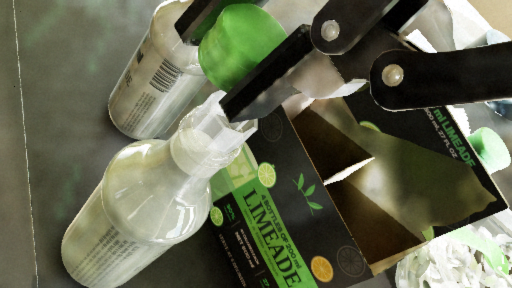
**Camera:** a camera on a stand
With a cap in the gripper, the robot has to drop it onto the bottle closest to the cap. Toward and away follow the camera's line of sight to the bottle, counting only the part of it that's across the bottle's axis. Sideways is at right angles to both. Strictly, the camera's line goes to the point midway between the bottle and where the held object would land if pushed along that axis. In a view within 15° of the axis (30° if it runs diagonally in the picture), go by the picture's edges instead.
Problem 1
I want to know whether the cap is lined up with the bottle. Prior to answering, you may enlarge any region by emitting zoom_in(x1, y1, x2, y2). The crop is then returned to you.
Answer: zoom_in(150, 0, 350, 200)
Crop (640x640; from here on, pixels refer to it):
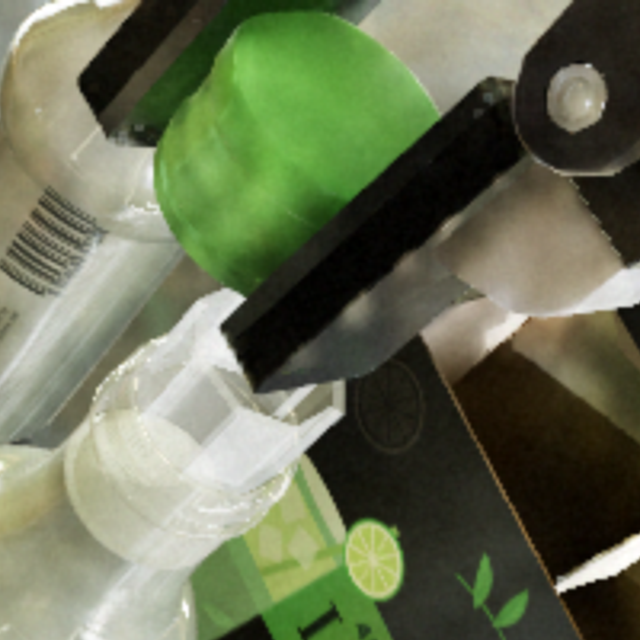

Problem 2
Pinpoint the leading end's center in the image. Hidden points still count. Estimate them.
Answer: (259, 212)

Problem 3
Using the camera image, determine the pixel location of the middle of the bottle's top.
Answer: (271, 357)

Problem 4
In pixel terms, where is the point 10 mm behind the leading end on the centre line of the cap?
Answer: (309, 152)

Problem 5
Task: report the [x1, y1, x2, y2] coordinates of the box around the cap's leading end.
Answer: [150, 116, 360, 314]

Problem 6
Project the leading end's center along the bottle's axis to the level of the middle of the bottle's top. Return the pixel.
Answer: (202, 281)

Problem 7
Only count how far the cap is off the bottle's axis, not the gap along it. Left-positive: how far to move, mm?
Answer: -11.3 mm

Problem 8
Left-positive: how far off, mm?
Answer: 11.3 mm

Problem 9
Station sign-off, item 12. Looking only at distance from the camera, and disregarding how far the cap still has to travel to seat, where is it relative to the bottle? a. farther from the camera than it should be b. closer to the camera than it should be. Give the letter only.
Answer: a
